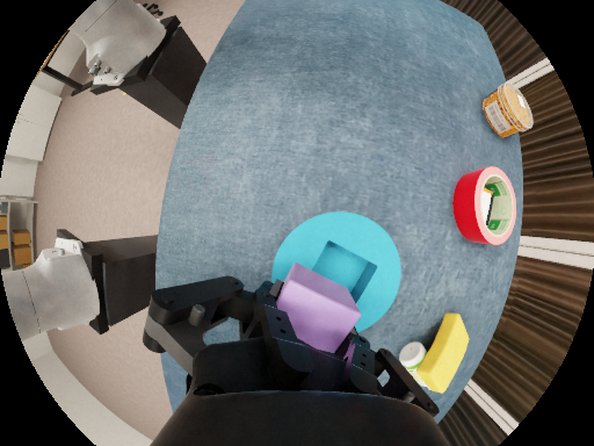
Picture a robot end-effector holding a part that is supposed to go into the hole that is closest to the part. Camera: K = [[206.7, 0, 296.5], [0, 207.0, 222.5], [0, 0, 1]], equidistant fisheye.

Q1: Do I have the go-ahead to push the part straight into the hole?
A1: Not yet. Shift the part 31.8 mm to the right and 5.1 mm toward the viewer. Then guide it straight in.
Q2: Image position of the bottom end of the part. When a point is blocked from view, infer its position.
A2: (306, 301)
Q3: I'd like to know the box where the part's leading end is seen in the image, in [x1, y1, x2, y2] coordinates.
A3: [267, 261, 347, 335]
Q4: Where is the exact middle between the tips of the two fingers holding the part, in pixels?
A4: (306, 309)
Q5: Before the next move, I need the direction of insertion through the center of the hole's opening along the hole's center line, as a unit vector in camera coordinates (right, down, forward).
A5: [0.06, -0.02, 1.00]
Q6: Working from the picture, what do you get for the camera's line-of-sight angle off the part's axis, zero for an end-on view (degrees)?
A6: 23
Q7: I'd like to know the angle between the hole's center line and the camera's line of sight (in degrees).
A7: 19
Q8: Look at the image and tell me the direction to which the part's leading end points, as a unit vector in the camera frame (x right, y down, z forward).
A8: [0.05, -0.02, 1.00]
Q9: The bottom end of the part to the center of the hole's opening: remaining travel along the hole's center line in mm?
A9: Can't tell exactly from this far: roughly 8 to 29 mm. A closer look would help.
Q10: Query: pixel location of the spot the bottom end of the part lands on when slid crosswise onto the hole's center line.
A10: (342, 287)
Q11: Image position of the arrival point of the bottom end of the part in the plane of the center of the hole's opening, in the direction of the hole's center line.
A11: (307, 292)
